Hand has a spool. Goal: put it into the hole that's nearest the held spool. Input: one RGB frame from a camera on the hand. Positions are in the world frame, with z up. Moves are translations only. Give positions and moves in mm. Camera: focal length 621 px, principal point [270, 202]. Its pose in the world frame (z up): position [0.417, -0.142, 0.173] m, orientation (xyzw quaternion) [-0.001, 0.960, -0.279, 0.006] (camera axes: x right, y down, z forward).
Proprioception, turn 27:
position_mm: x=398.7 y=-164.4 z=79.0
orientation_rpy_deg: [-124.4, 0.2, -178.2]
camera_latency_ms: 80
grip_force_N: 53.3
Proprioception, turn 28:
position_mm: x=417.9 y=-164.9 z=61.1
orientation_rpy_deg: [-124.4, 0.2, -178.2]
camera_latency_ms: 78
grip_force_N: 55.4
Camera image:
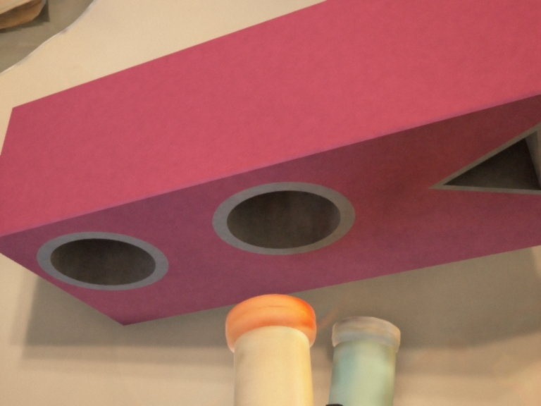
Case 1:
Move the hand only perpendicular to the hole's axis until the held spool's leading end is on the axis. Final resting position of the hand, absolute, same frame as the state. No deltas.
x=414.5 y=-165.0 z=67.4
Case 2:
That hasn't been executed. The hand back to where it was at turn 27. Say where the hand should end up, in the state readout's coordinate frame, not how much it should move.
x=398.7 y=-164.4 z=79.0
